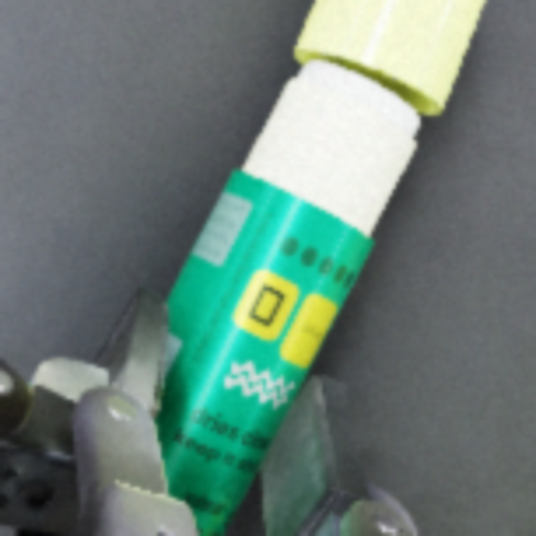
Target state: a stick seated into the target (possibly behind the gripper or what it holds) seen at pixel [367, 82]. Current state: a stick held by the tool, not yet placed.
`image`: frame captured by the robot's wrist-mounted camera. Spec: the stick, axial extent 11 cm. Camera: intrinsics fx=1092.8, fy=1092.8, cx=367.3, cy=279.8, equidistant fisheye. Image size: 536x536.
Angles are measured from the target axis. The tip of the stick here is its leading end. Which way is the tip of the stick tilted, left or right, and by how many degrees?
Right, 6 degrees

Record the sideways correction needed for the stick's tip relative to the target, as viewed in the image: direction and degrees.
Left, 6°
